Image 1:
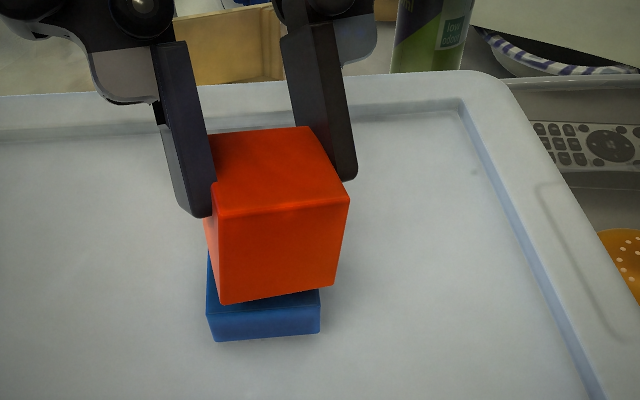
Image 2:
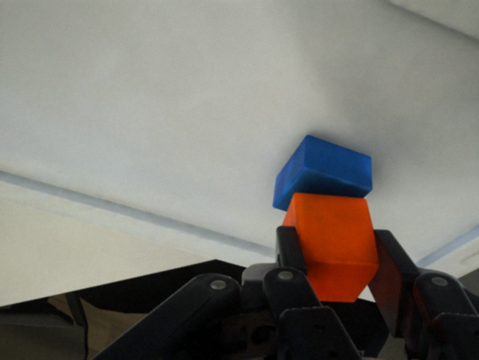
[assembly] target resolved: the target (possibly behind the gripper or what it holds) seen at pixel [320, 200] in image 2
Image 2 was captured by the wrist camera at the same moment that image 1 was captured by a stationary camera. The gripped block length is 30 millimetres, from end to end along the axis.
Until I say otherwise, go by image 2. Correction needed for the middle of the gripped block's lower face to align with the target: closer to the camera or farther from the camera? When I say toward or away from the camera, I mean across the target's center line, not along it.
Closer
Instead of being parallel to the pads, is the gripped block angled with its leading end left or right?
Left
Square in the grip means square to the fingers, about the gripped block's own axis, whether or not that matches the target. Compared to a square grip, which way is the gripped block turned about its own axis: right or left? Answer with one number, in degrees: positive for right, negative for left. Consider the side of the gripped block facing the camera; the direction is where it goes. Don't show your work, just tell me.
8
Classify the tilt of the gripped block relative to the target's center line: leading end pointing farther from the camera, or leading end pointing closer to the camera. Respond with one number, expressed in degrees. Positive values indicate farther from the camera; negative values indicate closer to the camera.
4
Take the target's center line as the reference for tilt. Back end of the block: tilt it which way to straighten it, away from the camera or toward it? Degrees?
Away from the camera, 4°
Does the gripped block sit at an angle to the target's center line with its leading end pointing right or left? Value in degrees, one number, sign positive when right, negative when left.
-9
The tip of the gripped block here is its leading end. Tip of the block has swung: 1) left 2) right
1
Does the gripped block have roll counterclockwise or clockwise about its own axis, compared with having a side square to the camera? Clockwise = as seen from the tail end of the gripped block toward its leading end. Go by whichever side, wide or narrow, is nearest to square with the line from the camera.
Clockwise
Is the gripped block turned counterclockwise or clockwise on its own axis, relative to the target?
Counterclockwise
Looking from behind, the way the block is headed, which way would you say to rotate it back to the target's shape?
Clockwise.
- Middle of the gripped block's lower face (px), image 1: (265, 253)
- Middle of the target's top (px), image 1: (260, 258)
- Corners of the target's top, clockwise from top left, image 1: (207, 216), (308, 208), (321, 305), (204, 316)
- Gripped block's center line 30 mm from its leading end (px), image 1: (271, 163)
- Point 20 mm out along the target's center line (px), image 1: (255, 212)
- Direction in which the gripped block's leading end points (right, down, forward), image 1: [-0.11, 0.75, 0.65]
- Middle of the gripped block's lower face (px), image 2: (320, 216)
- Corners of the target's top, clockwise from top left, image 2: (304, 167), (374, 190), (333, 227), (271, 208)
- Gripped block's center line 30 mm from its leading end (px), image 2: (330, 284)
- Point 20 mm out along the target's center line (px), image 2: (318, 243)
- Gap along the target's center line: 6.0 mm
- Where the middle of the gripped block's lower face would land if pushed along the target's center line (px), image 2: (320, 204)
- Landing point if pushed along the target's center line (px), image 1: (267, 266)
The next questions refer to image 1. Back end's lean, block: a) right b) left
a
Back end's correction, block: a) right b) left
b
